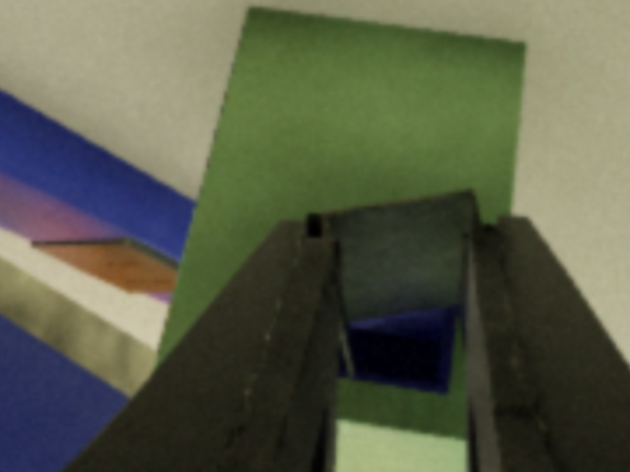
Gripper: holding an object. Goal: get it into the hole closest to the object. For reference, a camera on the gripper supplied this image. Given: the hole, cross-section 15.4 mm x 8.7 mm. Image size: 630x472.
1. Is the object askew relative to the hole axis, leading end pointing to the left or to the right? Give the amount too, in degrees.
right, 0.3°

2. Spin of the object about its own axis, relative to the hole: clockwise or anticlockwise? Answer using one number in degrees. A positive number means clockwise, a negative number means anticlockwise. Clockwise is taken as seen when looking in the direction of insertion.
-16.9

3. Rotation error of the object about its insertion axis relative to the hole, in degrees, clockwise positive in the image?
-16.9

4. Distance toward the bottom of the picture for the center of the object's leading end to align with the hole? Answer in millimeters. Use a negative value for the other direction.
-1.7

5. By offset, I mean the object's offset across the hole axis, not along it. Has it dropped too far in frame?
Yes

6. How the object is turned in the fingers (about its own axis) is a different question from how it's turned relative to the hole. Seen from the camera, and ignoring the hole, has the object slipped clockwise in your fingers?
No

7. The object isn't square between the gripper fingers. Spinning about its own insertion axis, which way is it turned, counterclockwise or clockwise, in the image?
counterclockwise

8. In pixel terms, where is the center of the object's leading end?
[406, 337]

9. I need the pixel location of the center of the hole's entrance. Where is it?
[368, 327]

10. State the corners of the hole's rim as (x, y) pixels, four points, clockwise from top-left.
[304, 273], [446, 295], [435, 384], [287, 360]

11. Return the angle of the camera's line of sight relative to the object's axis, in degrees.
12.2°

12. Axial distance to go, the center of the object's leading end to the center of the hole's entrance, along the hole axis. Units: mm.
Unclear when looking along the axis: probably 0 to 8 mm. A side view would help.

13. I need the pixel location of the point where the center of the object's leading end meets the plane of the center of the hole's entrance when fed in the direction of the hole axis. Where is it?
[406, 345]

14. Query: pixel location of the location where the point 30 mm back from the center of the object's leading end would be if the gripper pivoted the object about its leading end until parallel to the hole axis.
[405, 246]

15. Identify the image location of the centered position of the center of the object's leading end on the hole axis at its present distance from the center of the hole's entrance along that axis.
[367, 319]
